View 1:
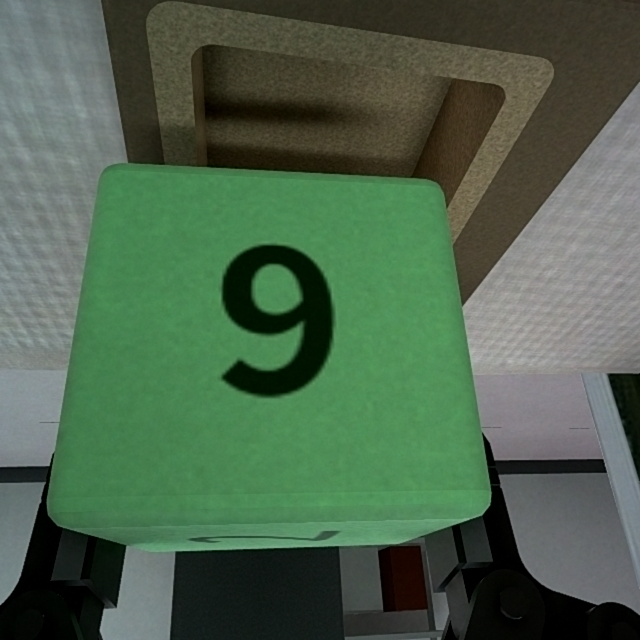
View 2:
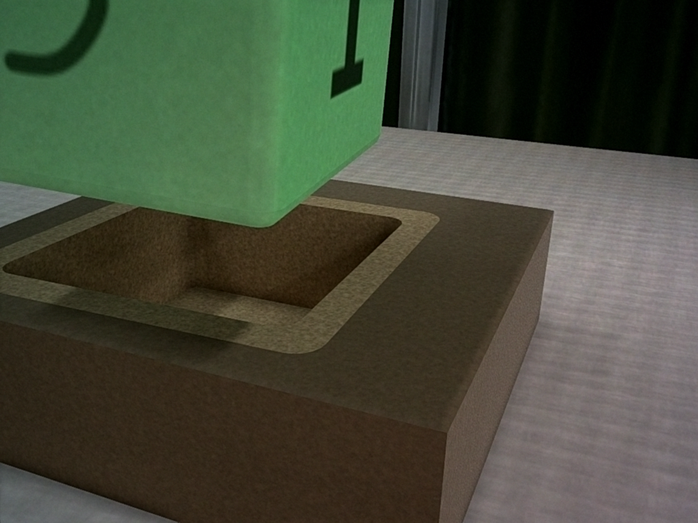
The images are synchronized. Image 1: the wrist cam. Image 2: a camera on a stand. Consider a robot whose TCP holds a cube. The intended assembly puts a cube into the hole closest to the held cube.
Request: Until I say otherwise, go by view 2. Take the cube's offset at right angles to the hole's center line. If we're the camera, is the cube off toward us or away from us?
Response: toward us
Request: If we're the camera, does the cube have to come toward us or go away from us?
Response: away from us
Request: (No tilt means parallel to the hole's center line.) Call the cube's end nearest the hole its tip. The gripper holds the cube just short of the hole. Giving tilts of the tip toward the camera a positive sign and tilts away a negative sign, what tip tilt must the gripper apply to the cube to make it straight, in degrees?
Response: +2°
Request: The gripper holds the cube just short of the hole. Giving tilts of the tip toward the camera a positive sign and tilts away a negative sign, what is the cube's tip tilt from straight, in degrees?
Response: -2°
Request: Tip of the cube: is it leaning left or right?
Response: Left.
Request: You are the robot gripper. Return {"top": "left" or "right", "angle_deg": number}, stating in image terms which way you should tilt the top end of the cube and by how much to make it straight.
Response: {"top": "left", "angle_deg": 3}
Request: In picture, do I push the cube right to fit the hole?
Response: Yes
